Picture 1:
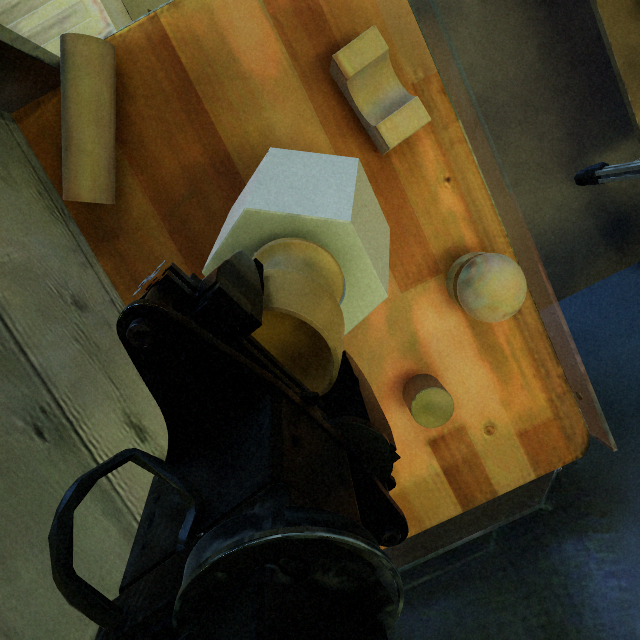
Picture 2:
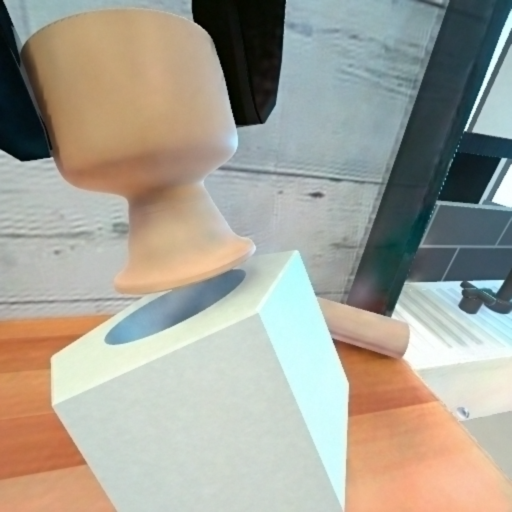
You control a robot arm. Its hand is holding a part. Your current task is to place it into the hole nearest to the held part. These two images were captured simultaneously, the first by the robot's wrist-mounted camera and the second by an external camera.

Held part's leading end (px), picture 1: (295, 281)
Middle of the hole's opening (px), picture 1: (294, 285)
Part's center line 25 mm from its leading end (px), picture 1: (286, 313)
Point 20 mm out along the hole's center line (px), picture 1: (287, 314)
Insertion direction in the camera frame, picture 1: [0.12, -0.69, 0.71]
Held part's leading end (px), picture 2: (188, 265)
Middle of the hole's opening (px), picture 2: (179, 300)
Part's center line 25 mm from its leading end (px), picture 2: (164, 183)
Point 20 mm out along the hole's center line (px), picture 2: (153, 246)
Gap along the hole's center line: 10.6 mm
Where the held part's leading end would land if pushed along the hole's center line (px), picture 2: (202, 295)
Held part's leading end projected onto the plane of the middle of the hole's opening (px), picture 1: (299, 266)
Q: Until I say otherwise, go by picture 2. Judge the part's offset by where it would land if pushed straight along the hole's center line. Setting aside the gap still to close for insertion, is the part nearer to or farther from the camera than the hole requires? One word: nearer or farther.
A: nearer
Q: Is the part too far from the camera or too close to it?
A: Too close to the camera, by 8.8 mm.
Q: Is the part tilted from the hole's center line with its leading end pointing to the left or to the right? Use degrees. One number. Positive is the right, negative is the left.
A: -7
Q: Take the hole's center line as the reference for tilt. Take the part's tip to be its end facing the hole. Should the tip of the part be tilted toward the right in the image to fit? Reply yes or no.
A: yes
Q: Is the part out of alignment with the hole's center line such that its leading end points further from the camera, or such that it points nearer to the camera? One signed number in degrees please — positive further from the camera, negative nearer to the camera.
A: +6
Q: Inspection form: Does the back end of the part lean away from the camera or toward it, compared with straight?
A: The back end leans 6° toward the camera.
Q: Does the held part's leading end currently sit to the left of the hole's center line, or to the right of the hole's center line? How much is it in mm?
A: 7.4 mm right
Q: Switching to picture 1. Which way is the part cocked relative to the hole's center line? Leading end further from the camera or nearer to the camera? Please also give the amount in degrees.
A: 10 degrees further
